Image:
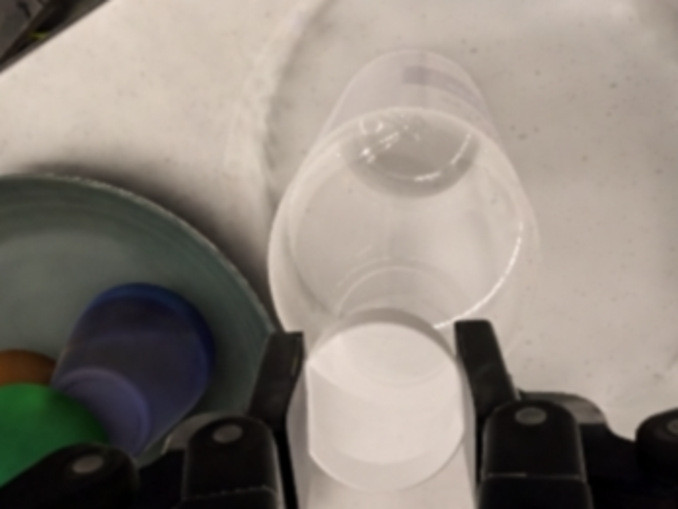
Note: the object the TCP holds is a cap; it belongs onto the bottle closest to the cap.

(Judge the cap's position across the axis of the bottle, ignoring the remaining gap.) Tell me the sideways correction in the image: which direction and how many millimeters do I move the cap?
Right, 3 mm
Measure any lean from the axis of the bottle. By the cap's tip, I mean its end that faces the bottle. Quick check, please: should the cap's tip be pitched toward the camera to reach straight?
Yes
